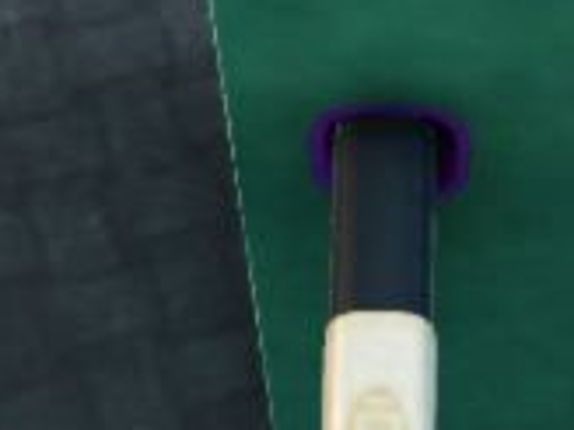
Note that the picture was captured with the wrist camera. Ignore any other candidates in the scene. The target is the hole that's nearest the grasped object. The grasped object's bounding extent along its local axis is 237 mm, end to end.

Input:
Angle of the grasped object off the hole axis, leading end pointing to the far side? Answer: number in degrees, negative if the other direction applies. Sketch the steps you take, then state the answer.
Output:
If it were straight, the grasped object would be seen about 54° from end-on
It's seen about 51° from end-on
Its tail end leans 54 - 51 = 3° to the near side, so its leading end points to the far side
Final answer: 3
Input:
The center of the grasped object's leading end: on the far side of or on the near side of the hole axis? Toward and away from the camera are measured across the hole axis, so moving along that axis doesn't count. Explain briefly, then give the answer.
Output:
Leading end at (385, 138), hole at (390, 155)
Gap along the axis ≈ 0.8 mm
Pushed straight in, it lands at (385, 128)
Its miss has a component of 27.0 px to the near side
Scale that way ≈ 8.29 px/mm
Offset = 27.0 / 8.29 = 3.3 mm
Final answer: Near side
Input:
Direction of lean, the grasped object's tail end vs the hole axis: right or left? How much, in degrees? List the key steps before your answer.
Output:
Leading end at (385, 138)
10 mm back along its center line: (382, 253)
If it were straight, that would be at (381, 258)
The difference has a component of 1.4 px right
At about 14.2 px/mm, that's 1.4 / 14.2 = 0.1 mm
Its tail end leans asin(0.1 / 10) = 1° that way, so its leading end points left
Final answer: Right, 1°
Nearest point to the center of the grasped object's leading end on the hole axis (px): (390, 165)
